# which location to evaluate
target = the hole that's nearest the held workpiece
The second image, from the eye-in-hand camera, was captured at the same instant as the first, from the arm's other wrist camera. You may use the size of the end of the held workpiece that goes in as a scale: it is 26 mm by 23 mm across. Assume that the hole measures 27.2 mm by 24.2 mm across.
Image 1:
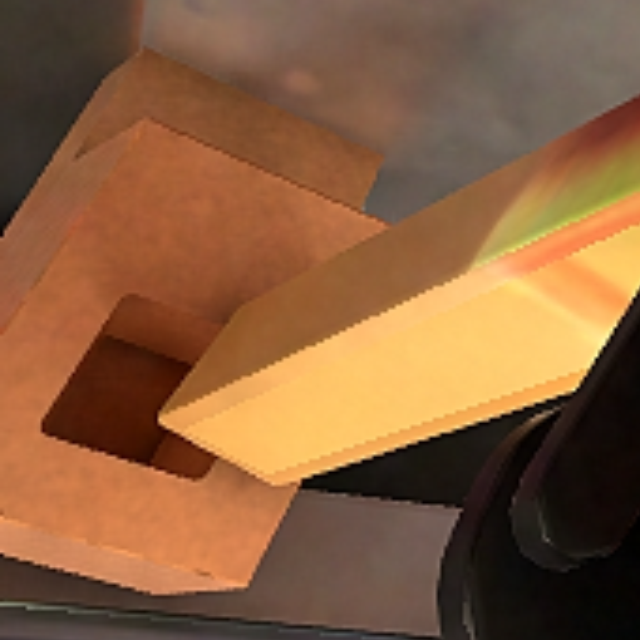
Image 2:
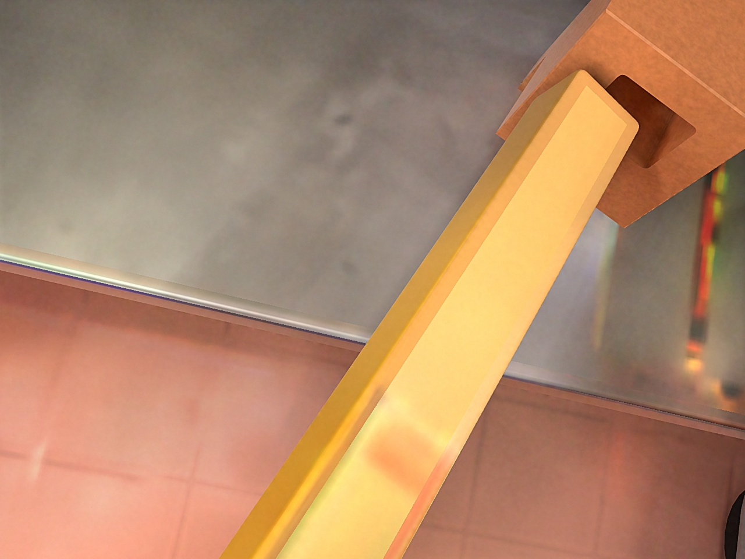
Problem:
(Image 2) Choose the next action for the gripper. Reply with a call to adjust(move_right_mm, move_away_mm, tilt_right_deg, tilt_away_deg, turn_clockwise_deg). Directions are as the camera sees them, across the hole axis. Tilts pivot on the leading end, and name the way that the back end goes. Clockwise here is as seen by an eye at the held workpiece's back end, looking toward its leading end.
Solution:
adjust(14.0, 0.8, 1, -5, -9)

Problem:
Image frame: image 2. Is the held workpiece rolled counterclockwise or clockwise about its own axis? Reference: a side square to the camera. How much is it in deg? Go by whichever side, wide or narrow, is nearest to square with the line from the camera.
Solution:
20° clockwise

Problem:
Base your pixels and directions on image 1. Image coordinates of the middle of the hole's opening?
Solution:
(164, 386)

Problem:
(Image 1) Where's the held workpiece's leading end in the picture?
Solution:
(259, 395)

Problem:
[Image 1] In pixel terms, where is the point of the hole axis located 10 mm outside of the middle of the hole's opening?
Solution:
(185, 380)

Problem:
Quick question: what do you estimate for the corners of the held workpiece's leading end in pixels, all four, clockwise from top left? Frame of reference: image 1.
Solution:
(241, 304), (357, 371), (277, 490), (149, 423)

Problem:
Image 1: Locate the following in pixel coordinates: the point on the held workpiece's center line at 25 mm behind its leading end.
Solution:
(325, 367)

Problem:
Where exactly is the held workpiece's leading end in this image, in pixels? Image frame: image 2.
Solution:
(587, 109)

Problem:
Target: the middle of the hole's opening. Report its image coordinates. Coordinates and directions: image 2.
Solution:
(634, 123)

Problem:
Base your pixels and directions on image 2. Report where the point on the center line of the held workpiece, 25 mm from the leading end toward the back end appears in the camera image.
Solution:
(549, 170)

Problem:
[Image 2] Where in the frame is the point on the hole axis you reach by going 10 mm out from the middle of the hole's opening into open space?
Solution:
(622, 146)

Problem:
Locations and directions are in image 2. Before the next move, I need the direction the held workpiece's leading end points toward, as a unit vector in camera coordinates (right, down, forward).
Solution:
[0.53, -0.77, 0.37]

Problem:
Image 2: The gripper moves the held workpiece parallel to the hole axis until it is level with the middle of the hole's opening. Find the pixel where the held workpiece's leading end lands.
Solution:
(591, 101)

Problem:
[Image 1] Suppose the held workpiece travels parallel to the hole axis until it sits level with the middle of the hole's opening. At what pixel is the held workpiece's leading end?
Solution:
(251, 397)

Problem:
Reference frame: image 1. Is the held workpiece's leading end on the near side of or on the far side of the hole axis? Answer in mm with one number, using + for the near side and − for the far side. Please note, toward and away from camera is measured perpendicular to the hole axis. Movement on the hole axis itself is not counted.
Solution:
-13
